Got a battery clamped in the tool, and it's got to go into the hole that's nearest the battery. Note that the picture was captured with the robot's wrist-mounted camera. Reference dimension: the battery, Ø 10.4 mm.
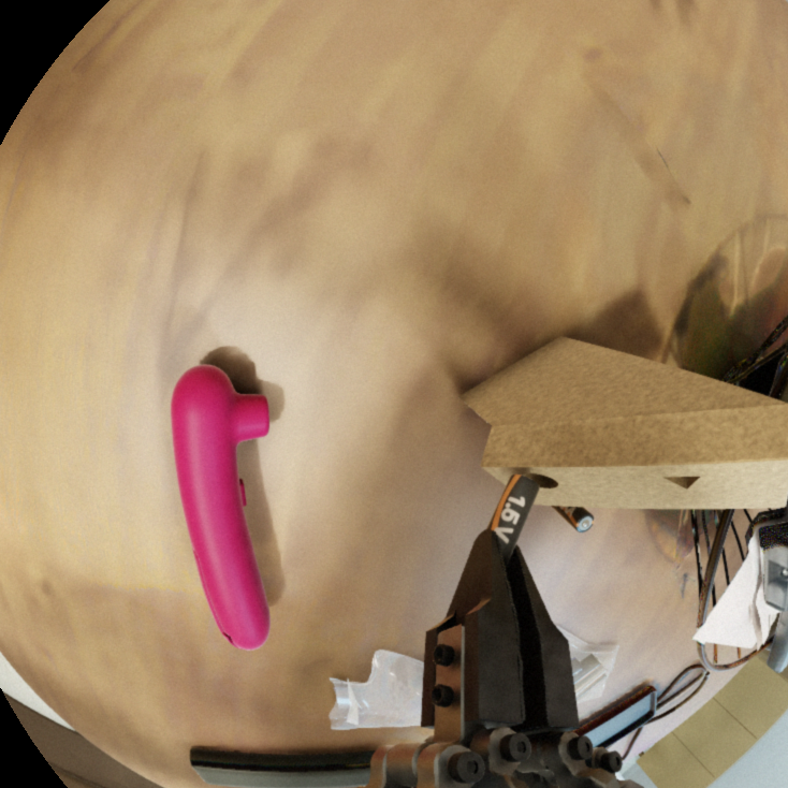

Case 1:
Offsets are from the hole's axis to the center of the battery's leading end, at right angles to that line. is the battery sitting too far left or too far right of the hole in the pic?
too far left

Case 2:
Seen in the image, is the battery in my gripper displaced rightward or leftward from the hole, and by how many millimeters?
Leftward, 5 mm

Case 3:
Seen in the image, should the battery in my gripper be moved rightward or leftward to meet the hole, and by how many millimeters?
Rightward, 5 mm

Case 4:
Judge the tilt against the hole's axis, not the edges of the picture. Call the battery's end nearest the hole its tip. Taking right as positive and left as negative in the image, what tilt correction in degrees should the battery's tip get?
-8.8°

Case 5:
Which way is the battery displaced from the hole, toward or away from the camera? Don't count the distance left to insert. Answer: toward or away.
toward

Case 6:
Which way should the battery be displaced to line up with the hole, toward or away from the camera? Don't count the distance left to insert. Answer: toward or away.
away
